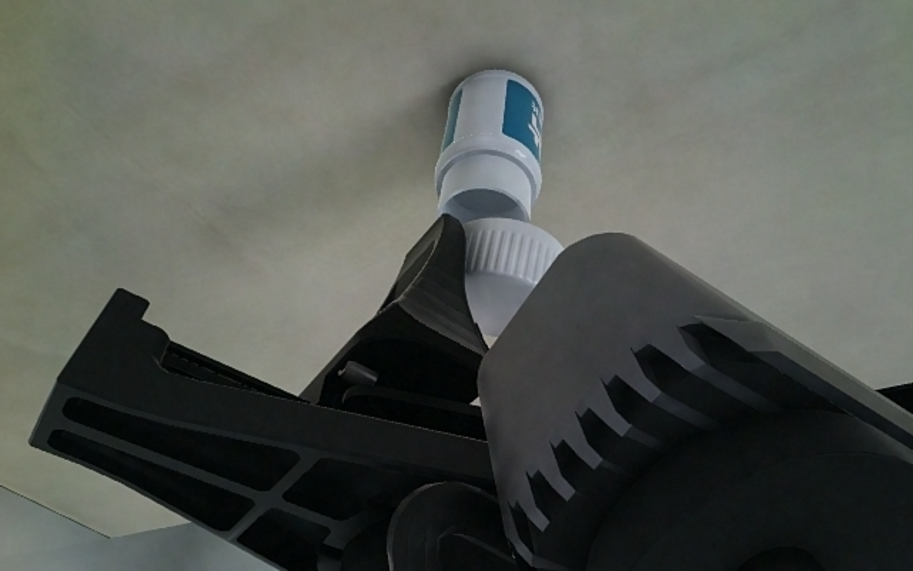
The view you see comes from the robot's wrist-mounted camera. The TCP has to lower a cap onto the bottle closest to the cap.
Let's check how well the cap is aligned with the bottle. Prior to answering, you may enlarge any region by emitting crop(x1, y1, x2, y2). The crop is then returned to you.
crop(300, 40, 610, 350)
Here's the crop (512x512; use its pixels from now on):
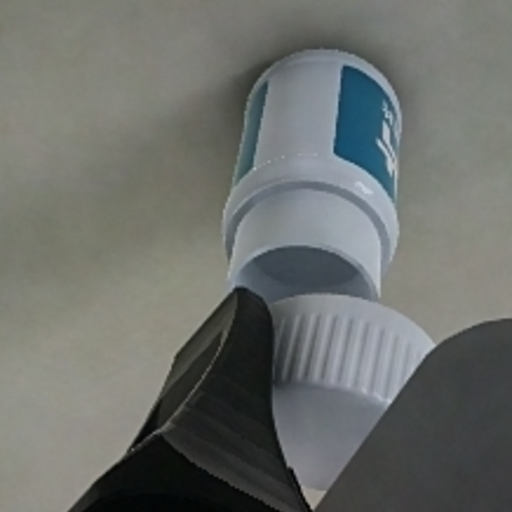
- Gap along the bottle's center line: 23.8 mm

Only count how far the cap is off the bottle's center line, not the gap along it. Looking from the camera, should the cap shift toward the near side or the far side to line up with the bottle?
Far side

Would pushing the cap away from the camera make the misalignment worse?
No
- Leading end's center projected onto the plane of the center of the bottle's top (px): (347, 272)

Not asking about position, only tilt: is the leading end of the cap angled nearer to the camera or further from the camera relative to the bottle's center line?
Nearer

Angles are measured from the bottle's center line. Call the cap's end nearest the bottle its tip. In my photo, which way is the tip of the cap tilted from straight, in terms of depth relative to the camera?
Toward the camera
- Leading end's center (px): (341, 357)

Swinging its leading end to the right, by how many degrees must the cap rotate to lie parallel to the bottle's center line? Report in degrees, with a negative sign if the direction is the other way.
-5.4

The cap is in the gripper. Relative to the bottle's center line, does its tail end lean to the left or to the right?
Left
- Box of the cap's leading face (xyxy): [242, 292, 442, 414]
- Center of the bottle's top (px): (301, 302)
